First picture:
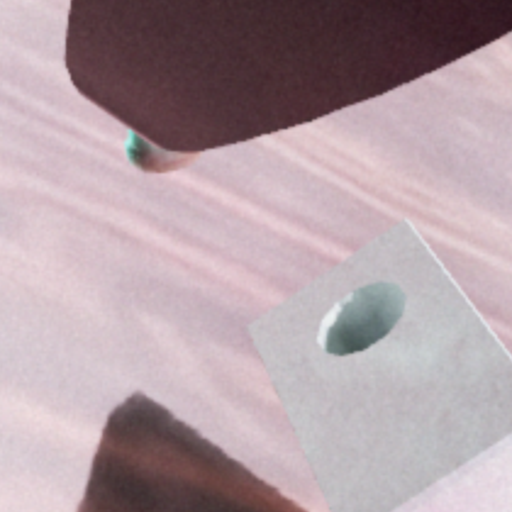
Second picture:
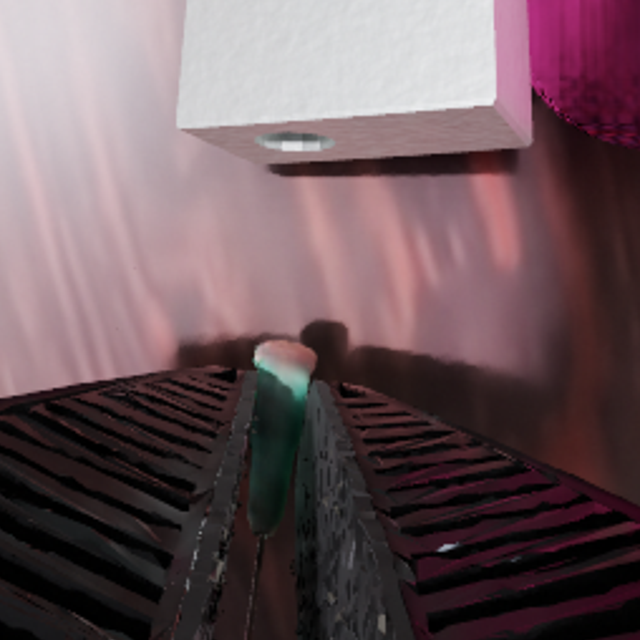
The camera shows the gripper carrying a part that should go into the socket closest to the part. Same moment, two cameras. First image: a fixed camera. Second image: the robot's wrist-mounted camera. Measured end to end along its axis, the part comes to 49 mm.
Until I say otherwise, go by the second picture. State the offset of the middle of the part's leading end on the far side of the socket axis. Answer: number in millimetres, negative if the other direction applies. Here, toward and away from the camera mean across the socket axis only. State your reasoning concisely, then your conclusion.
The second picture: leading end at [285, 354], socket at [295, 142]
The first picture: leading end at [165, 151], socket at [361, 318]
Let g be the gap along the axis, d the offset away from the second picture's camera, and s the offset to the right in the second picture
s ≈ 0.0 mm
In the second picture it looks 23.7 mm out along the axis: 0.97 g + 0.23 d = 23.7
In the first picture it looks -4.7 mm across the axis (right is positive): -0.88 d - 0.48 s = -4.7
Solving: g = 23.2 mm, d = 5.3 mm
Final answer: 5.3
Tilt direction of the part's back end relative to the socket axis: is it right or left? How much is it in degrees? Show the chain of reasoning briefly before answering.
Leading end at [285, 354]
30 mm back along its center line: [251, 619]
If it were straight, that would be at [274, 613]
The difference has a component of 21.0 px left
At about 9.78 px/mm, that's 21.0 / 9.78 = 2.1 mm
Its back end leans asin(2.1 / 30) = 4° that way, so its leading end points right
Final answer: 4° left
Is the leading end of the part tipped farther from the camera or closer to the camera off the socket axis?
farther
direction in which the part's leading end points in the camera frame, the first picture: [0.18, 0.87, 0.47]
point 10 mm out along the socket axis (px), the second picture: [291, 232]
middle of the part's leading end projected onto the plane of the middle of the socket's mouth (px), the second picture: [294, 152]
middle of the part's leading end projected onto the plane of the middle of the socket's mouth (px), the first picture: [309, 336]
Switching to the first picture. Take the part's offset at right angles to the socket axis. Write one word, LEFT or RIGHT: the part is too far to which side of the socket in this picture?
LEFT
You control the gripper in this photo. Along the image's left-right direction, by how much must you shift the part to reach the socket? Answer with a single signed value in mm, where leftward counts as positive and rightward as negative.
-4.7 mm
